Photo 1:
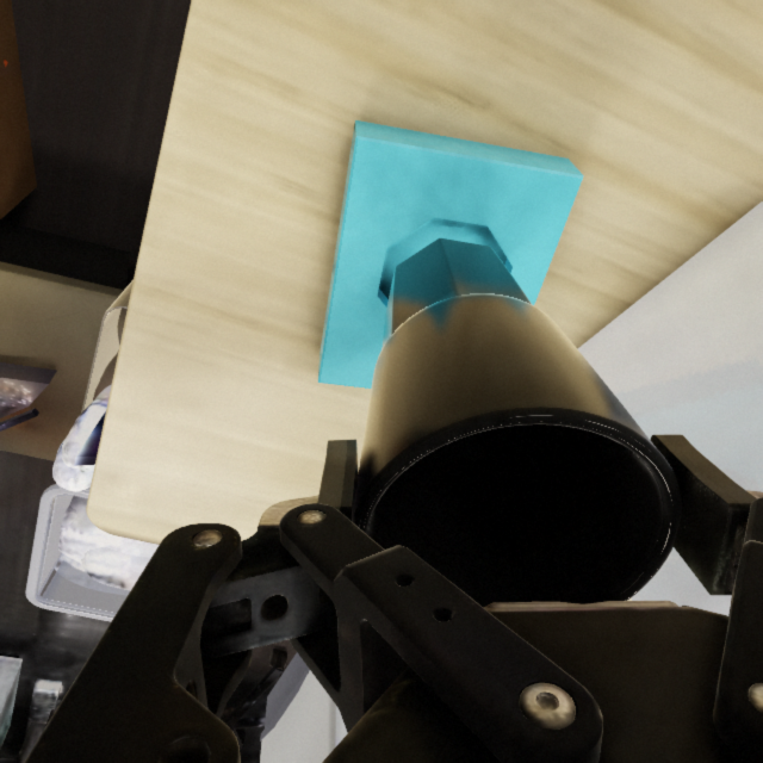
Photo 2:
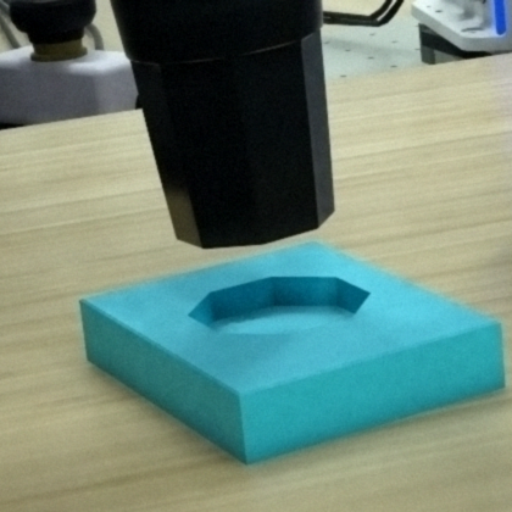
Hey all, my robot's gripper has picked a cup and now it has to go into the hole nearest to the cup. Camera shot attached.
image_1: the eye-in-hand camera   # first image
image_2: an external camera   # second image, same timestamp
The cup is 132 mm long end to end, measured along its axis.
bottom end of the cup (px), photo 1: (449, 298)
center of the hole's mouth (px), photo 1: (444, 281)
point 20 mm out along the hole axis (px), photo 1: (450, 304)
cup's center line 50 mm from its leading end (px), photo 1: (466, 362)
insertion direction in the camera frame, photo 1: [-0.05, -0.61, 0.79]
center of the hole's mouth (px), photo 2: (279, 304)
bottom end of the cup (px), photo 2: (256, 226)
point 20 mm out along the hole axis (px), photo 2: (273, 247)
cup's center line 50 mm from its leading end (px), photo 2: (231, 79)
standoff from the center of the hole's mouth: 27 mm
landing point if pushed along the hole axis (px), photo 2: (263, 301)
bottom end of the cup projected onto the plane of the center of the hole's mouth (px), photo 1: (441, 268)
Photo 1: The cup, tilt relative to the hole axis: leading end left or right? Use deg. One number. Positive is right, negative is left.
+0.2
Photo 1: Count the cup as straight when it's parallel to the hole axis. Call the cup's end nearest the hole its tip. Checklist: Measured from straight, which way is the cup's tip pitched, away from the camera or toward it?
The tip is pitched 4.3° away from the camera.
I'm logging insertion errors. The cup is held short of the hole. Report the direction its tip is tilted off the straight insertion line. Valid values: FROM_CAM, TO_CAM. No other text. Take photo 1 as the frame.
FROM_CAM
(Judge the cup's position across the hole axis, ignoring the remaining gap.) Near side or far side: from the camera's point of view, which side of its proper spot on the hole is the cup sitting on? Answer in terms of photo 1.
Near side
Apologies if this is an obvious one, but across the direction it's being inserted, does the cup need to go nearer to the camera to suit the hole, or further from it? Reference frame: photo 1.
further
